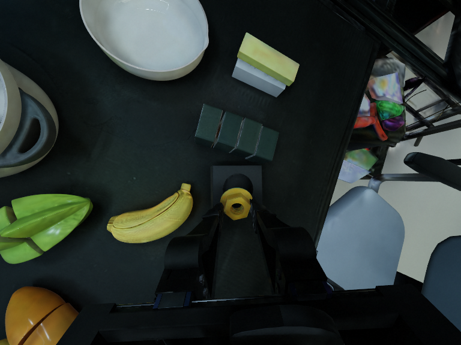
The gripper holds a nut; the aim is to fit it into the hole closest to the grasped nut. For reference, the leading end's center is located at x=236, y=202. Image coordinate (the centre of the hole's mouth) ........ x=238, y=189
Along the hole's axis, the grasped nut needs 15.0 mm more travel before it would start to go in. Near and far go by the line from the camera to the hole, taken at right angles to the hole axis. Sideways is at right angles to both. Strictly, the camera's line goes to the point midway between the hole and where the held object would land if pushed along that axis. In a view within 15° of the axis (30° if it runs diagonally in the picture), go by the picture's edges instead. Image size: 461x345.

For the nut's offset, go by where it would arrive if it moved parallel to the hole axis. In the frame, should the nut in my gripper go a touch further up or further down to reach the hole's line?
up
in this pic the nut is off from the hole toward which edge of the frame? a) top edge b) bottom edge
b
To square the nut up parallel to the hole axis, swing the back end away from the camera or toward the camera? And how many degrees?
Away, 2°
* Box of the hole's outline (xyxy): [222, 173, 253, 204]
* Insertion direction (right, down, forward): [-0.22, 0.03, 0.97]
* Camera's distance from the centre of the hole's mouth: 17.8 cm
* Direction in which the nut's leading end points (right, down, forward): [-0.01, -0.35, 0.94]
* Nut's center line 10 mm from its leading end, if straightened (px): x=239, y=204
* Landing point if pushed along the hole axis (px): x=233, y=200
